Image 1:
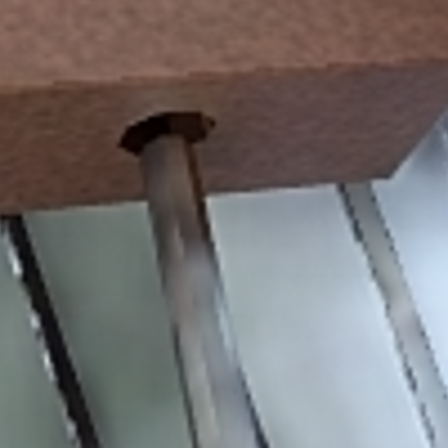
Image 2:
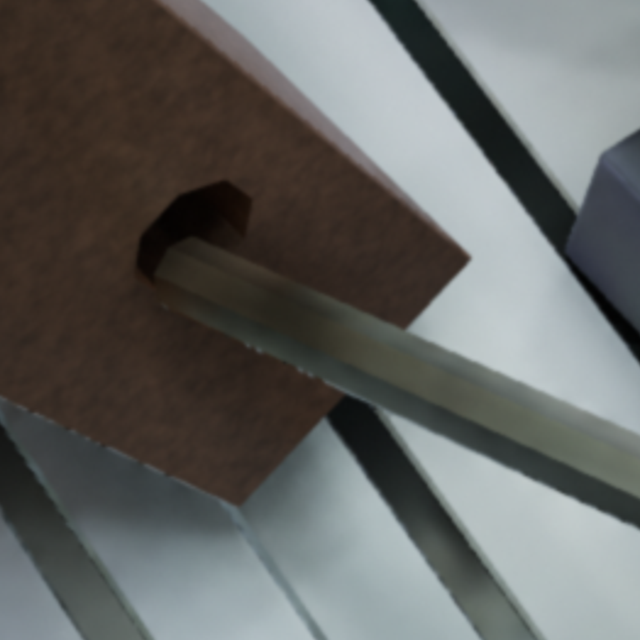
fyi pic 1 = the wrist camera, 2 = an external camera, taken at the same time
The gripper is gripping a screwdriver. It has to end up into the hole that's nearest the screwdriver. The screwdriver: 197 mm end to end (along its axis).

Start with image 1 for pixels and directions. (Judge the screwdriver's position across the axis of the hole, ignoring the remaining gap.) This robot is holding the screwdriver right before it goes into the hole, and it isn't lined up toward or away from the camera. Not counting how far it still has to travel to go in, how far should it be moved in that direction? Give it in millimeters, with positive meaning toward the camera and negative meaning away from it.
+2.5 mm
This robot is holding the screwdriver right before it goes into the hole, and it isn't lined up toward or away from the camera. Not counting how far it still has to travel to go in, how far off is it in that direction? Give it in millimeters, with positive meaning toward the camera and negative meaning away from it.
-2.5 mm
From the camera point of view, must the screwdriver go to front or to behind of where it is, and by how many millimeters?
To front, 2.5 mm
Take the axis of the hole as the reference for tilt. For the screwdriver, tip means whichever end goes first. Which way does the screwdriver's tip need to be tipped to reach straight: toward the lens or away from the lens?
Toward the lens, by 19°.
